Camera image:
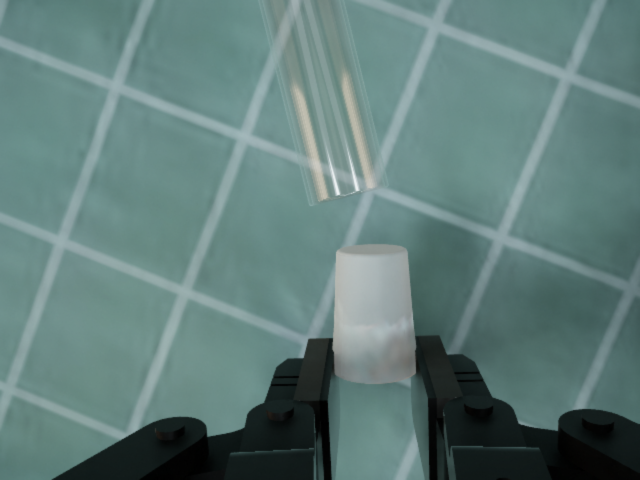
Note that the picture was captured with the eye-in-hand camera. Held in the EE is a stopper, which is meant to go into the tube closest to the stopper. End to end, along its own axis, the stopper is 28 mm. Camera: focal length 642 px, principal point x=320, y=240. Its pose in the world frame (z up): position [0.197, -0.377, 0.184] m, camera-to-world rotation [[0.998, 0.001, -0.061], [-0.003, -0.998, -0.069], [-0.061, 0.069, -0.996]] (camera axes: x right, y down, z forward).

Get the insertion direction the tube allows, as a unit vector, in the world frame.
[-0.24, 0.97, 0.00]

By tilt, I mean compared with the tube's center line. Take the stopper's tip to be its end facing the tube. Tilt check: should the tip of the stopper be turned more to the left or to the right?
left

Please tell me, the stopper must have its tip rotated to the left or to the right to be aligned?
To the left.

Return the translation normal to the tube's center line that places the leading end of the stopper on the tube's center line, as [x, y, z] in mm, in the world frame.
[-2.2, -0.5, -12.5]

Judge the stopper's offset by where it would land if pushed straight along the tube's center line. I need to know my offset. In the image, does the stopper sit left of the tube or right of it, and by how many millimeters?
Right of it, 2 mm

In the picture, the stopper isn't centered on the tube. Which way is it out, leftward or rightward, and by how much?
Rightward, 2 mm

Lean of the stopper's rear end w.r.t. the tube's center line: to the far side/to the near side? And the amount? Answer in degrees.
4.0° to the far side

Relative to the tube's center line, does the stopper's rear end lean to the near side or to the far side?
Far side
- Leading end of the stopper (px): x=371, y=248
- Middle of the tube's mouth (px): x=349, y=196
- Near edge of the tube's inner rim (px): x=348, y=195
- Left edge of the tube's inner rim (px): x=312, y=205
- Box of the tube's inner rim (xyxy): [313, 186, 385, 205]
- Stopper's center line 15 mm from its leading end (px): x=373, y=314
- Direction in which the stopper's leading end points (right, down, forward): [-0.04, -0.99, -0.13]
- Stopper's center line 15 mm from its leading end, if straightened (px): x=387, y=313
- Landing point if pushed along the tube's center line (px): x=358, y=193
